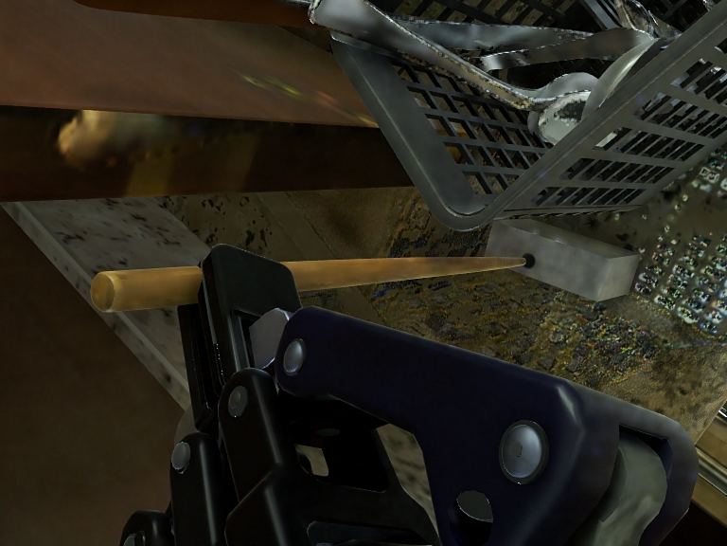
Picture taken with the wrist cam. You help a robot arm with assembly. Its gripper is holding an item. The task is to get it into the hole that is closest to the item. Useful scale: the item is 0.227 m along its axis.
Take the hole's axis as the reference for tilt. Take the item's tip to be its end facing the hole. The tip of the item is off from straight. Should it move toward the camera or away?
toward

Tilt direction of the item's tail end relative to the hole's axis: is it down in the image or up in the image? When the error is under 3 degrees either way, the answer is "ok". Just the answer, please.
ok

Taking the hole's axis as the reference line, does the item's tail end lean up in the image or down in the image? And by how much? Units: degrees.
Up, 1 degree

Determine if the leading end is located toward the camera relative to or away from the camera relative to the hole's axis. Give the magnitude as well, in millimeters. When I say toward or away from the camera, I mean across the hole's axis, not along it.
Away, 2 mm

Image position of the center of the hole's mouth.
[528, 261]

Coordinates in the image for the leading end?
[522, 261]

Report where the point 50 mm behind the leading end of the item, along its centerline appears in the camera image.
[477, 264]

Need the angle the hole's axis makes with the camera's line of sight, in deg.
26 degrees

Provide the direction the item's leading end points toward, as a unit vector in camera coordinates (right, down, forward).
[0.53, -0.04, 0.84]

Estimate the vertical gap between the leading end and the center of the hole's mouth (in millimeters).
1 mm

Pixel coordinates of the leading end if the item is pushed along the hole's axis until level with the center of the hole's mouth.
[524, 261]

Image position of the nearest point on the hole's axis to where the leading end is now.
[527, 261]
